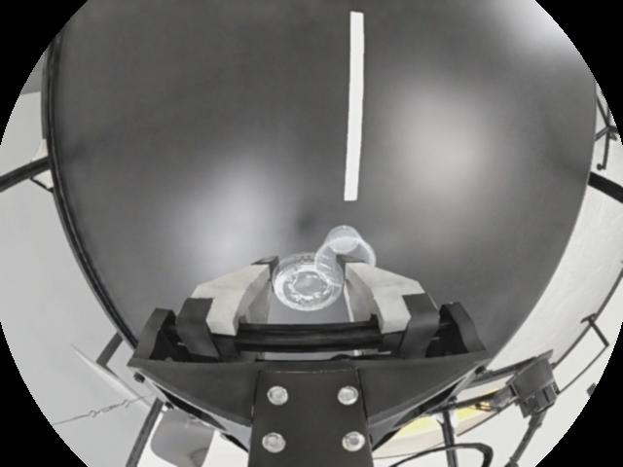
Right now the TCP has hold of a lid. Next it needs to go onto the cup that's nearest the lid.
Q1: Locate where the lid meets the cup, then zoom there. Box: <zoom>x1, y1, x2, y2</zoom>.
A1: <zoom>250, 150, 440, 340</zoom>
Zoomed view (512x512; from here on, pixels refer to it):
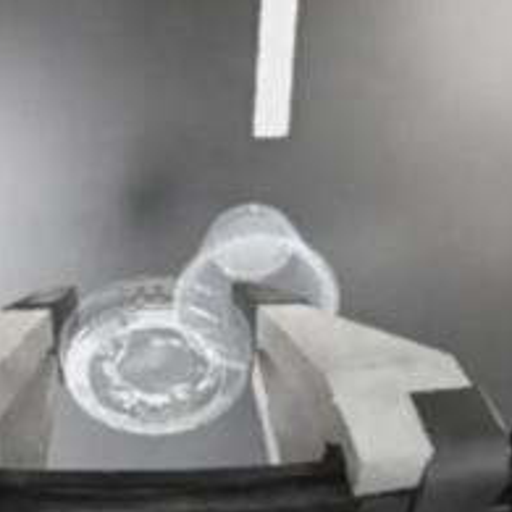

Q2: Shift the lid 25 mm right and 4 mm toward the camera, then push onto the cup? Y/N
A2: No. Swing the lid's tail end 6 deg left and 3 deg toward the camera, pivoting on its leading end. Then make that move, and slide it straight on.

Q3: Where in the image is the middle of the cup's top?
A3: (256, 309)

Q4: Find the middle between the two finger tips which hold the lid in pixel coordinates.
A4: (153, 292)

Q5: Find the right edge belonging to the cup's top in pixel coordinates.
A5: (339, 311)

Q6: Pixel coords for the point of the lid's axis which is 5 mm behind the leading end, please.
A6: (156, 369)

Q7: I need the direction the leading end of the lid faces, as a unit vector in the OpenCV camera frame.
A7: [-0.02, -0.51, 0.86]

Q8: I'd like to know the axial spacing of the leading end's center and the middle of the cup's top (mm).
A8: 15

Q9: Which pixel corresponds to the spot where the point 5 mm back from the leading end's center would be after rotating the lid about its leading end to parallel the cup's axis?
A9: (153, 368)

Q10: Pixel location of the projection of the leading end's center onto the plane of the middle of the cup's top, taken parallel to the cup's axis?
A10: (161, 318)

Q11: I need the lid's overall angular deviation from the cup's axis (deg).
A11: 7
